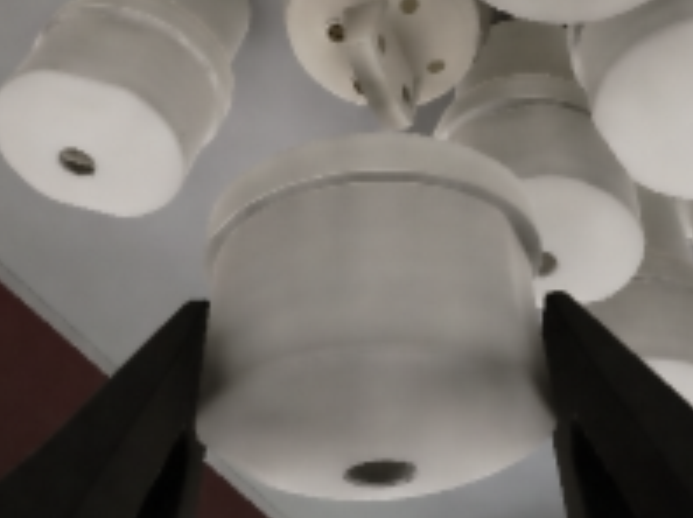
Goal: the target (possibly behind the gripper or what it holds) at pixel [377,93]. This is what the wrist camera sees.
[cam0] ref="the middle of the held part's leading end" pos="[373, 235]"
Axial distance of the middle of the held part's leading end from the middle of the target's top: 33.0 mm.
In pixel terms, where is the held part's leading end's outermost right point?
[529, 240]
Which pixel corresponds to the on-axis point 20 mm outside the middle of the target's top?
[360, 170]
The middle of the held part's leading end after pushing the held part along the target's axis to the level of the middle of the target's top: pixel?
[397, 94]
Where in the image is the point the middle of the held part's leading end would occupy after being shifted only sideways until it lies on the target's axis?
[346, 233]
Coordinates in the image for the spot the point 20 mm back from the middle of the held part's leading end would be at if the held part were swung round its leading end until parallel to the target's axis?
[350, 363]
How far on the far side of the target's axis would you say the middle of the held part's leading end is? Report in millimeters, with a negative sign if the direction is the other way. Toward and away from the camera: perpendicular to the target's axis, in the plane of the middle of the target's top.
-0.6
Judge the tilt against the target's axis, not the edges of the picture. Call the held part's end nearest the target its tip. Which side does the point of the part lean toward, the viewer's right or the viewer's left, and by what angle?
The viewer's left, 11°
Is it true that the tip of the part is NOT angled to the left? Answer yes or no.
no
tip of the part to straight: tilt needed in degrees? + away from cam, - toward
+5°
